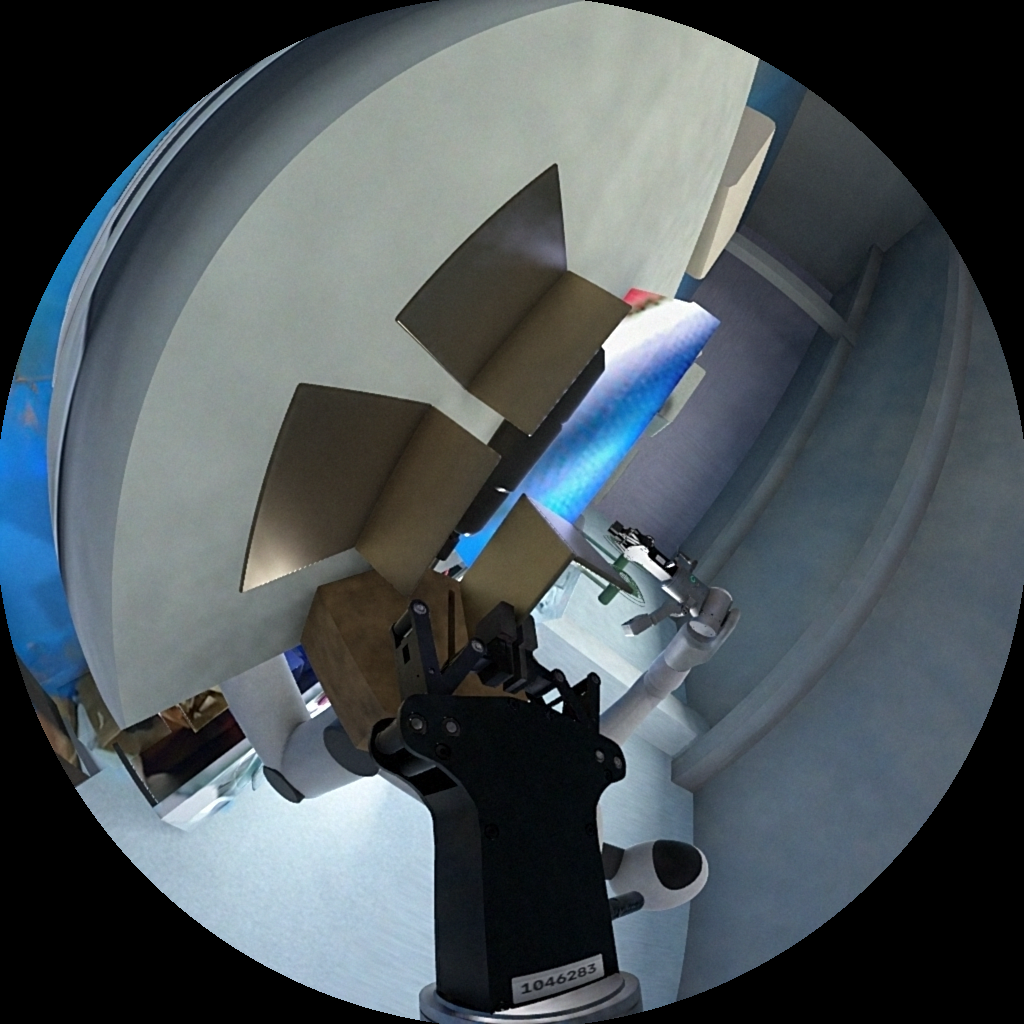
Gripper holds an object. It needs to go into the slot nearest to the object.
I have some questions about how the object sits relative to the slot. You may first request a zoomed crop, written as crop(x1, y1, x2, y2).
crop(350, 490, 660, 800)
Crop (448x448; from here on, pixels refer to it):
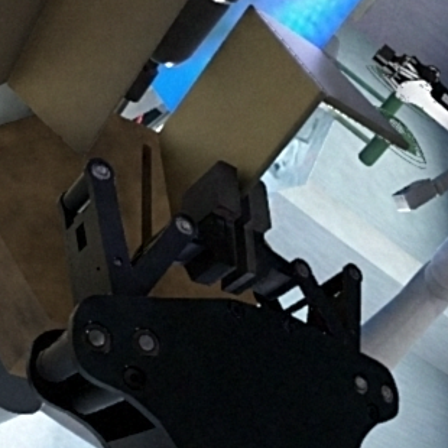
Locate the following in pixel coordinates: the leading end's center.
(168, 190)
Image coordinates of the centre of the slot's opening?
(146, 216)
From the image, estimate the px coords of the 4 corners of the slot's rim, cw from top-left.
(142, 142), (151, 146), (154, 310), (141, 307)
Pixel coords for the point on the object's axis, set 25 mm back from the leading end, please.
(205, 141)
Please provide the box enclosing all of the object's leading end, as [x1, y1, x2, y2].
[156, 134, 185, 266]
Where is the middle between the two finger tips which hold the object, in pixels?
(223, 181)
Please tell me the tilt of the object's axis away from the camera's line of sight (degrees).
62
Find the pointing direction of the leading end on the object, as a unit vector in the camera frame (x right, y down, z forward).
[-0.57, 0.80, 0.17]
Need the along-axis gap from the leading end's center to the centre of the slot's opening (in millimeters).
11
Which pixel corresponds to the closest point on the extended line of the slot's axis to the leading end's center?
(160, 198)
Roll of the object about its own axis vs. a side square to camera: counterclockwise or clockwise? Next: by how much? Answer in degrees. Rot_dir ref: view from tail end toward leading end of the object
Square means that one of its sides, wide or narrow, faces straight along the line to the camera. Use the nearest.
26° counterclockwise
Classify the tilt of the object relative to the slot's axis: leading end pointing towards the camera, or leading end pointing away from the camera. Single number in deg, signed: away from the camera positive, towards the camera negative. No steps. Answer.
-11
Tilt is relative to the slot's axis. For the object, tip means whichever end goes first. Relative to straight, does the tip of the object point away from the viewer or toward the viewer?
toward
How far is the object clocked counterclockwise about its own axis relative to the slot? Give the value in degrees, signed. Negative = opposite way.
-1
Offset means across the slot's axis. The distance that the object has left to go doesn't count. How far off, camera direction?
7 mm too far from the camera.
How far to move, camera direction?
7 mm toward the camera.
